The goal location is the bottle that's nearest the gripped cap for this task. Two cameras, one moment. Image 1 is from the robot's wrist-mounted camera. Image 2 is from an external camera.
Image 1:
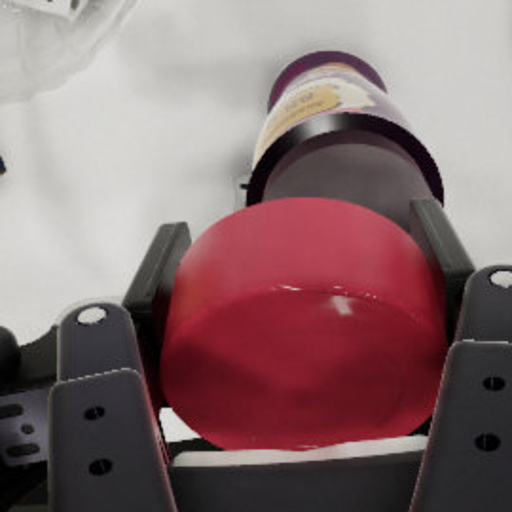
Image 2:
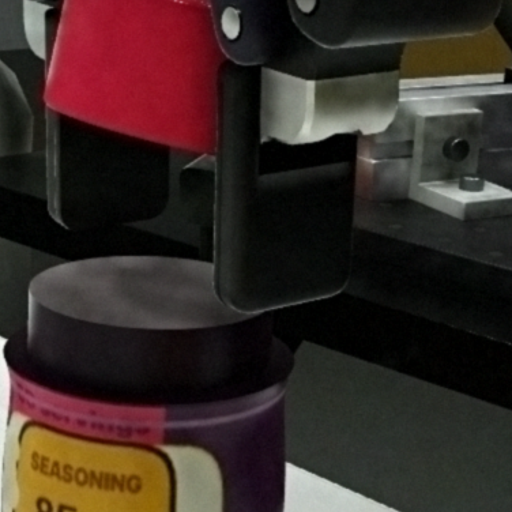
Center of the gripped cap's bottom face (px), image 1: (303, 302)
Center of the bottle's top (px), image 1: (349, 229)
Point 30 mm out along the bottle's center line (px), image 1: (361, 299)
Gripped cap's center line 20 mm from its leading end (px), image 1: (305, 385)
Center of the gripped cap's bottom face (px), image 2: (194, 134)
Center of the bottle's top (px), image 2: (152, 289)
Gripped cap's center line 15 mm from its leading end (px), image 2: (214, 43)
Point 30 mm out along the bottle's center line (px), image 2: (160, 118)
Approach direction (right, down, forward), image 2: [-0.07, 0.95, 0.29]
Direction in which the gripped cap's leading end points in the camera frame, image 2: [-0.23, 0.96, 0.18]
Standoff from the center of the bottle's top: 29.6 mm
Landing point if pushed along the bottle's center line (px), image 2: (186, 308)
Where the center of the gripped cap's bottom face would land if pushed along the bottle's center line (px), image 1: (302, 233)
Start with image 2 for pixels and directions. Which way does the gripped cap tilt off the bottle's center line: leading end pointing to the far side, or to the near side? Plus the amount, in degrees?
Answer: Near side, 6°
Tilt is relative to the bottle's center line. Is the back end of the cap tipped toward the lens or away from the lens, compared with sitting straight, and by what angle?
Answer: Away from the lens, 6°
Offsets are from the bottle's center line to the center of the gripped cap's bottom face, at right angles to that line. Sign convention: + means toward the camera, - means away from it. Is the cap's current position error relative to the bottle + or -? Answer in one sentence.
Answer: The error is +.
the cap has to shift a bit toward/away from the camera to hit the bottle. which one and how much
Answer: away, 9.4 mm
